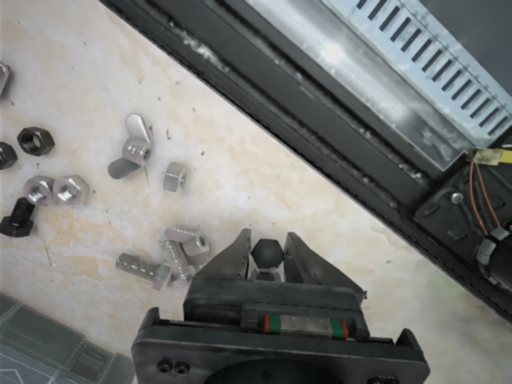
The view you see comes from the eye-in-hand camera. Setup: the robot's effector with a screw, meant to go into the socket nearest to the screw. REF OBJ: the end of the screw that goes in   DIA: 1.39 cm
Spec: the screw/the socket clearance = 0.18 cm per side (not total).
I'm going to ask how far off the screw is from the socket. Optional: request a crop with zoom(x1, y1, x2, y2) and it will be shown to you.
zoom(220, 210, 320, 310)
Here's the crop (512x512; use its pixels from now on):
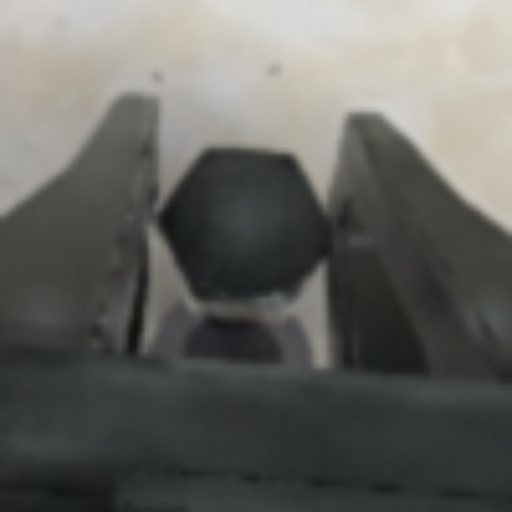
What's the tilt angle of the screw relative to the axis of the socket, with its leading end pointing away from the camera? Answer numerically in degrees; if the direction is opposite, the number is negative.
+14.4
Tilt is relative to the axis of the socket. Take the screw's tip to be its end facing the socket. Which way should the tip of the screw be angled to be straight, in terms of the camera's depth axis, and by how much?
Toward the camera, 14.4°
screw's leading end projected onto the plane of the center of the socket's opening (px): (219, 370)
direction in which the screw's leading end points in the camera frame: [-0.02, 0.50, 0.87]
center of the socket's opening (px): (232, 360)
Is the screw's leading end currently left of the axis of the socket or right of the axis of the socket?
left
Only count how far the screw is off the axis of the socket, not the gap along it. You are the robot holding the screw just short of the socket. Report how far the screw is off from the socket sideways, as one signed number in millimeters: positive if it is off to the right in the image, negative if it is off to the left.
-1.8 mm
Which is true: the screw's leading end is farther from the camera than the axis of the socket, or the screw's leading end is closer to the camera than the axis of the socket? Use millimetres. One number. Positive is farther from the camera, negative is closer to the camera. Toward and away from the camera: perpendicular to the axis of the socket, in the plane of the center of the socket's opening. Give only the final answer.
-2.4
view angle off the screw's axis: 14.5°
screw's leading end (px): (235, 288)
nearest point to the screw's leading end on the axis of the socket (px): (249, 277)
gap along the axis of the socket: 28.4 mm
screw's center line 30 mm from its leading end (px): (246, 233)
